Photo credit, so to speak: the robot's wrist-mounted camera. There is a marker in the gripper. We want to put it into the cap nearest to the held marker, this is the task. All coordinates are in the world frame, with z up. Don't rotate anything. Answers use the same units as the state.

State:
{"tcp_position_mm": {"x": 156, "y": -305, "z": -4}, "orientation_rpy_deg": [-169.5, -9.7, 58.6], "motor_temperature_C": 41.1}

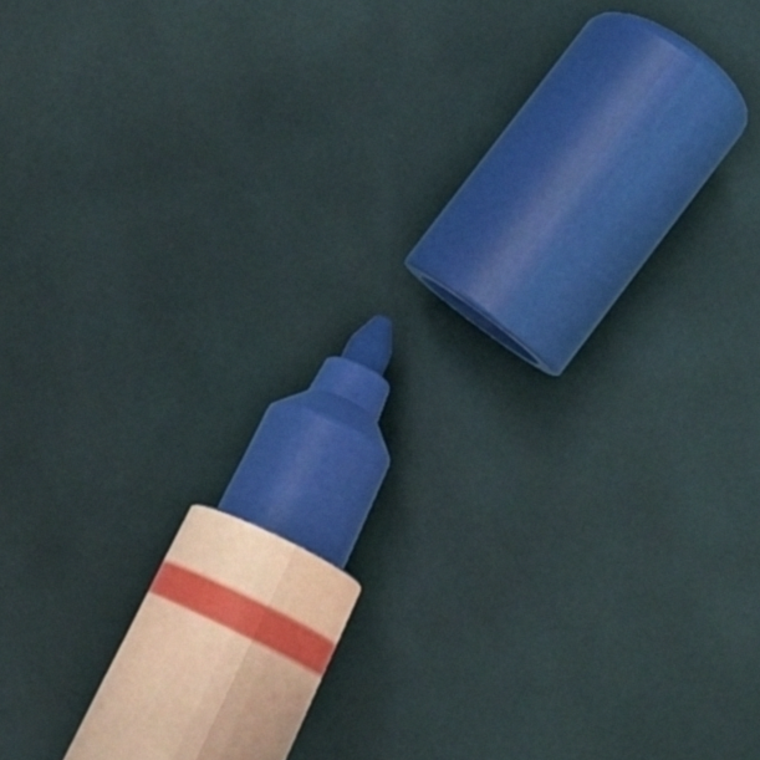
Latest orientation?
[-169.5, -9.7, 58.6]

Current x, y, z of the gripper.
{"x": 156, "y": -305, "z": -4}
